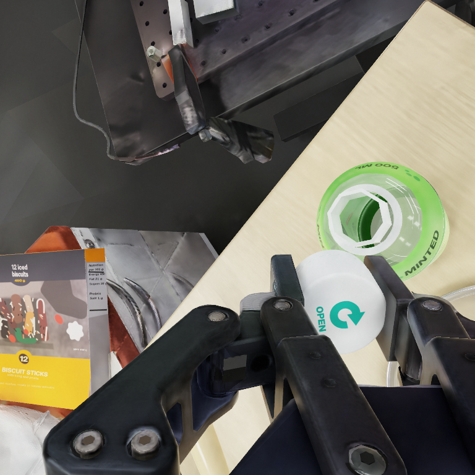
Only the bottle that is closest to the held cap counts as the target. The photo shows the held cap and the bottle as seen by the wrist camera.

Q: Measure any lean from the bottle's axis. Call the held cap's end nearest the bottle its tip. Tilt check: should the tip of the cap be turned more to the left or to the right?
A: right
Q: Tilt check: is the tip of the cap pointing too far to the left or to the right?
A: left
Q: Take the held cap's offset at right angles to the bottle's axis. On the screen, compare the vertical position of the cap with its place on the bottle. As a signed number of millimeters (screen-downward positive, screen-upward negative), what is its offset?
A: +26.5 mm
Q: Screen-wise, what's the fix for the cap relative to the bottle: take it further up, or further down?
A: Take it further up on the screen.
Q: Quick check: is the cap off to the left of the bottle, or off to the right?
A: It's off to the left.
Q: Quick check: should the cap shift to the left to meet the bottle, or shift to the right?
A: It should shift to the right.
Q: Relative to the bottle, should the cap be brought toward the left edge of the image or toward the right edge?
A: It should be brought toward the right edge.
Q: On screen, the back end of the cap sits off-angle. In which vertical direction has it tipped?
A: Down
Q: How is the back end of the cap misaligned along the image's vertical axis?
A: Tilted down
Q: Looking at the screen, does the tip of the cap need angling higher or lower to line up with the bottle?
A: Lower
